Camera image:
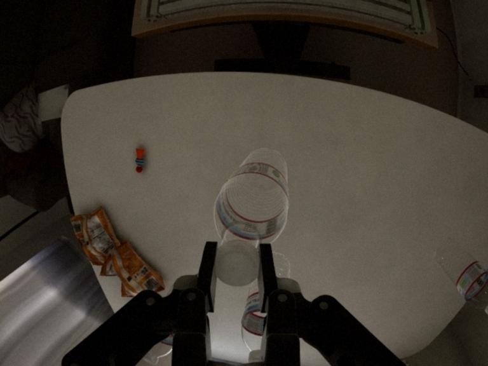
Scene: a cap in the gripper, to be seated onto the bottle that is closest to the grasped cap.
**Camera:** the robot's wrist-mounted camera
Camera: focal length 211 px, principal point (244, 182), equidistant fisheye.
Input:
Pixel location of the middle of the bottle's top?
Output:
(238, 248)
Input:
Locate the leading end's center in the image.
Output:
(237, 259)
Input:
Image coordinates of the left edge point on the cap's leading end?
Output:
(215, 254)
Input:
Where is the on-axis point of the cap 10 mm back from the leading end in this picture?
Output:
(237, 267)
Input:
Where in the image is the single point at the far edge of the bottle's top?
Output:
(234, 260)
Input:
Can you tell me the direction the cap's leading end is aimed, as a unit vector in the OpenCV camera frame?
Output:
[-0.03, -0.11, 0.99]
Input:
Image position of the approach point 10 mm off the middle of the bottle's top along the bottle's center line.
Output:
(235, 257)
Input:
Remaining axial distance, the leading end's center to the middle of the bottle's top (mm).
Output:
4 mm
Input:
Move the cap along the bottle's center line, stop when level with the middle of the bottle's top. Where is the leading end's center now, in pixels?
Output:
(238, 255)
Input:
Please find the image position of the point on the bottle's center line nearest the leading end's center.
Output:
(236, 252)
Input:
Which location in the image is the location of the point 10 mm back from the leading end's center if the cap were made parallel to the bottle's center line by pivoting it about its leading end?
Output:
(234, 270)
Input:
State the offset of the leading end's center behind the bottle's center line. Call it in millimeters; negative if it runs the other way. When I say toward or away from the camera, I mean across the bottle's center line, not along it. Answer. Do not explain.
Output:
+6
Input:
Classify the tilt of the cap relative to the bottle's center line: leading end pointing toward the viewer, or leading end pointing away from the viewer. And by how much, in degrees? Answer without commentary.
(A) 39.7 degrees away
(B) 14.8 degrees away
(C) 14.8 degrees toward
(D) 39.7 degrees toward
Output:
B
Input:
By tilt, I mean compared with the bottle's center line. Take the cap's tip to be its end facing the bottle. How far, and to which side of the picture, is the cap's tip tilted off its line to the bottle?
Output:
7.2° to the left
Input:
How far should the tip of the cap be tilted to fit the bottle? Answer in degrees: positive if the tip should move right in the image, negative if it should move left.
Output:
+7.2°
